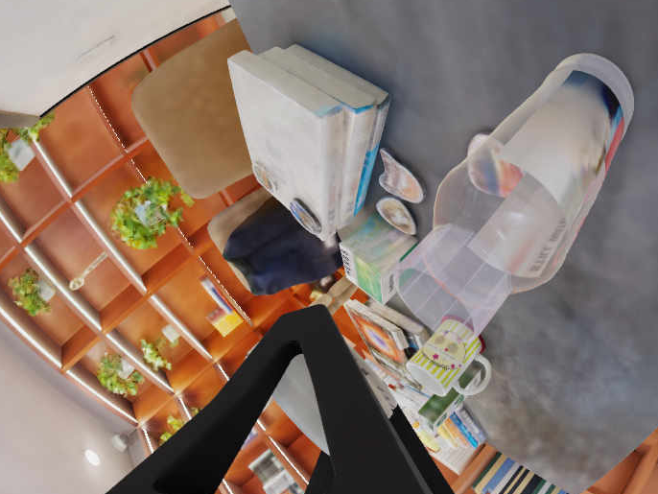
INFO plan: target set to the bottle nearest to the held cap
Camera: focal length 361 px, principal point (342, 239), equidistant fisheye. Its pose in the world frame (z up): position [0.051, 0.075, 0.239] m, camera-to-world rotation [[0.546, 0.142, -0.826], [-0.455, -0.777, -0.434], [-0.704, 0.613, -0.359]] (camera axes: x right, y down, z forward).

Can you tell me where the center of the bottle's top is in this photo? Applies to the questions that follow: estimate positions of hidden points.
(433, 306)
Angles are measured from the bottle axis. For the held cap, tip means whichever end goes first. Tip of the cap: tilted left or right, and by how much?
Right by 3°
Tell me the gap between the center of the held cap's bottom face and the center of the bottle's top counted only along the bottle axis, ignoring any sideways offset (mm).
31.1
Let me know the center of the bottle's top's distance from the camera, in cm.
12.1 cm
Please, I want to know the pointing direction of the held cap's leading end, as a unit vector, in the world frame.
[0.05, -0.02, -1.00]
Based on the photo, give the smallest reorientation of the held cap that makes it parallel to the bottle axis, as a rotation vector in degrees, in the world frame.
[1, 3, 0]
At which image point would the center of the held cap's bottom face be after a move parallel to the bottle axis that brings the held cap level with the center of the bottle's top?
(418, 296)
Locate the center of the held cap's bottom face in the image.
(354, 362)
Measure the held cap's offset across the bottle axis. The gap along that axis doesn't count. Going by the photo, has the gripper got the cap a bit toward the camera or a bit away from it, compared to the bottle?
A bit away from the camera, 2.3 mm.
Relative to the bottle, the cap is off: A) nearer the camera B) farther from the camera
B
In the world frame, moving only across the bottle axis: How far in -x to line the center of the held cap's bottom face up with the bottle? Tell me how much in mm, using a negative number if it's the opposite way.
-5.9
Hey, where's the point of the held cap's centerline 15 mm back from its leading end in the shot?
(317, 394)
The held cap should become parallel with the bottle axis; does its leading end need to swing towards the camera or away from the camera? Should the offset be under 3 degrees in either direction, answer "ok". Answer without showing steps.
ok
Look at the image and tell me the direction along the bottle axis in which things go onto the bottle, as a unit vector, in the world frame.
[0.00, 0.00, -1.00]
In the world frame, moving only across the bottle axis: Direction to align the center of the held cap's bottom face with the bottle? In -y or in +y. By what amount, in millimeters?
2.7 mm -y
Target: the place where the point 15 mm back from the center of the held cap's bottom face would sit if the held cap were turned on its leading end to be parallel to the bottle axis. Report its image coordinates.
(319, 396)
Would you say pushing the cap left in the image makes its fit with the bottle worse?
Yes
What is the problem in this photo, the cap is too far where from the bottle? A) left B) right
A
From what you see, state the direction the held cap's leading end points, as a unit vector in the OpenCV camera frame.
[0.74, -0.59, 0.32]
